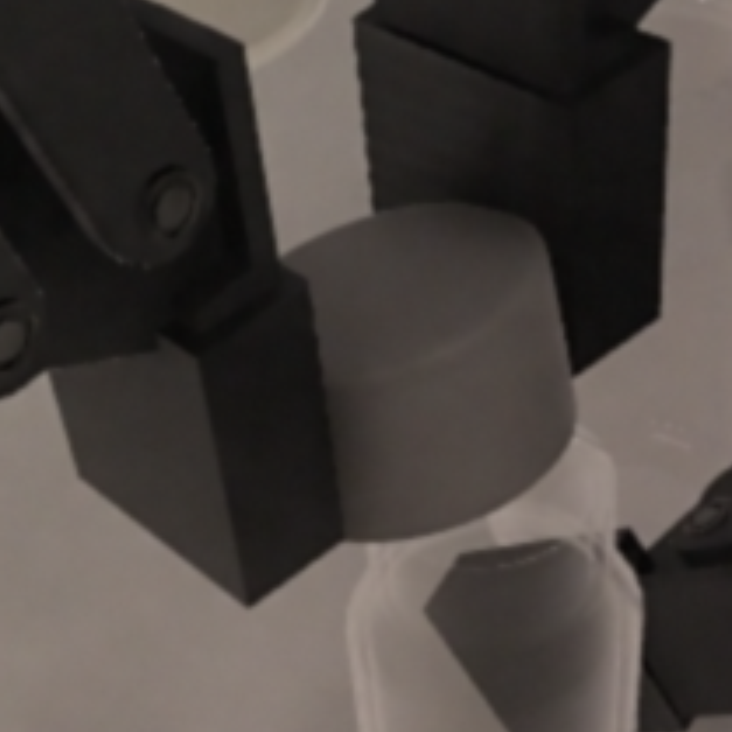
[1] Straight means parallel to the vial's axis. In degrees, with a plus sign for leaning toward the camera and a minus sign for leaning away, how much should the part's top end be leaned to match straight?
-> +10°
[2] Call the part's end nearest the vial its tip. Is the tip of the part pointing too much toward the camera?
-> Yes
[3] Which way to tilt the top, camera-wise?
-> Toward the camera.
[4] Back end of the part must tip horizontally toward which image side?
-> Right
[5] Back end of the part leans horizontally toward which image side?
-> Left
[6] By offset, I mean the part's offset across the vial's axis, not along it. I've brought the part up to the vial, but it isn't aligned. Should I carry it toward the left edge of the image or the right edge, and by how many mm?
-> The right edge, 4.1 mm
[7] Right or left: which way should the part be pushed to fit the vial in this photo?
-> It should be pushed to the right.
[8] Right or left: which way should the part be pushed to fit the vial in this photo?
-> It should be pushed to the right.
